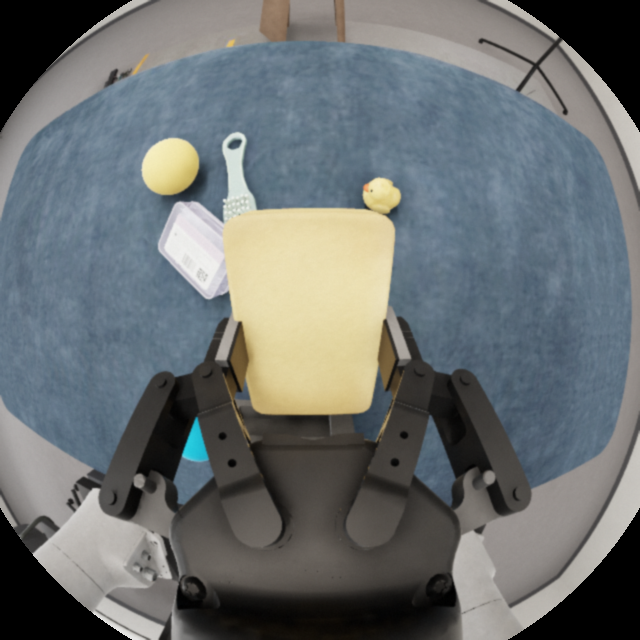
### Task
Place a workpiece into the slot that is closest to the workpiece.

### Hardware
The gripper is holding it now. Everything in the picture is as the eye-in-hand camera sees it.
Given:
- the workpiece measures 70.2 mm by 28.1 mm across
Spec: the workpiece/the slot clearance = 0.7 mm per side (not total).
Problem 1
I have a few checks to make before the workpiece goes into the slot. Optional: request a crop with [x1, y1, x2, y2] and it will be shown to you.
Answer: [100, 160, 470, 530]
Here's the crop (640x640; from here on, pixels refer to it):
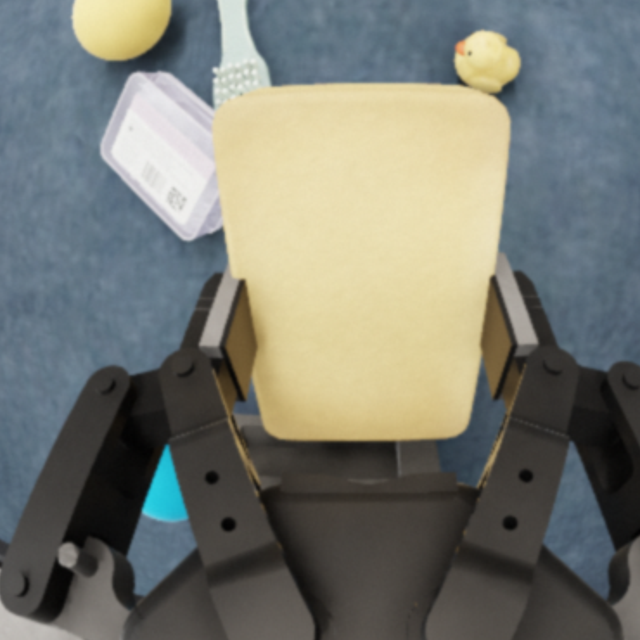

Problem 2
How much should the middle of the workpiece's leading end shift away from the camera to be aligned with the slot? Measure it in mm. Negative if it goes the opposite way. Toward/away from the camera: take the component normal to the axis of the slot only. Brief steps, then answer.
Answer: Leading end at (366, 414), slot at (314, 451)
Gap along the axis ≈ 30.3 mm
Pushed straight in, it lands at (367, 466)
Its miss has a component of 18.9 px towards the camera
Scale that way ≈ 1.77 px/mm
Offset = 18.9 / 1.77 = 10.7 mm
Answer: 10.7

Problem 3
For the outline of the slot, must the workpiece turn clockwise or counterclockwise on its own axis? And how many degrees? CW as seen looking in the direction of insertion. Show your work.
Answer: Across its leading end, its midline runs from (280, 413) to (452, 411)
Matched to the slot, that would run from (280, 412) to (452, 412)
So it's rolled about 1° counterclockwise
Answer: Clockwise, 1°

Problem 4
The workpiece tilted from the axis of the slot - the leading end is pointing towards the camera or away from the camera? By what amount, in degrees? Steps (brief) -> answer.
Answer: Leading end at (366, 414)
50 mm back along its center line: (363, 297)
If it were straight, that would be at (363, 293)
The difference has a component of 4.4 px towards the camera
At about 1.59 px/mm, that's 4.4 / 1.59 = 2.8 mm
Its tail end leans asin(2.8 / 50) = 3° that way, so its leading end points away from the camera
Answer: Away, 3°

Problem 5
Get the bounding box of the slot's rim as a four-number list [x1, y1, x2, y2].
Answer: [226, 424, 400, 479]

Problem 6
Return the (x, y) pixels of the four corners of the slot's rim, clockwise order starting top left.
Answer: (241, 424), (397, 428), (400, 479), (226, 473)

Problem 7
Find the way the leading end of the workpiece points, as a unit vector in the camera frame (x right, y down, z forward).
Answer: [0.00, 0.88, 0.48]
